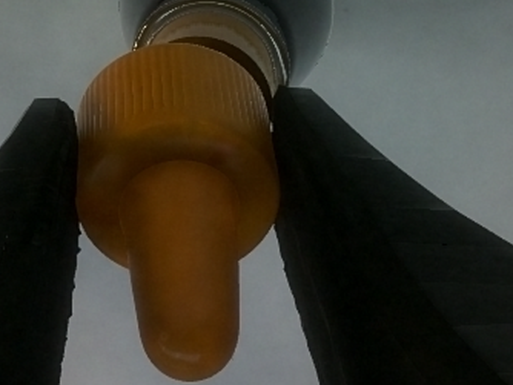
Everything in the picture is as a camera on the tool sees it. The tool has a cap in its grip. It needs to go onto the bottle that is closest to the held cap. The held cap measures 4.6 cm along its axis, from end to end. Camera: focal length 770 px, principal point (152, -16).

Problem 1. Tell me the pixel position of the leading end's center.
(171, 123)
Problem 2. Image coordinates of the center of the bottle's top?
(199, 105)
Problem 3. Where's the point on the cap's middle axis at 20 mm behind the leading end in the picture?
(178, 206)
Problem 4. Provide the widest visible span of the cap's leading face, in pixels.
190
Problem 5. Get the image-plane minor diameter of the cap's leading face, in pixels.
156
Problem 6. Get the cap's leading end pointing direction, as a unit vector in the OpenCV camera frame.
[-0.03, -0.43, 0.90]
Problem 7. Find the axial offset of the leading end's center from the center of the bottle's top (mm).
7.7
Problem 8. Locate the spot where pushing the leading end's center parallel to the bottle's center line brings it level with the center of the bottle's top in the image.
(177, 106)
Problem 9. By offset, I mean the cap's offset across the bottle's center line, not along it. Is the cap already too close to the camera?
No
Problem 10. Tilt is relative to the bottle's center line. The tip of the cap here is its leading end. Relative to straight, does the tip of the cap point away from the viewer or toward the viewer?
toward
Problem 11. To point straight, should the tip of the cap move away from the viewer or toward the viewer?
away
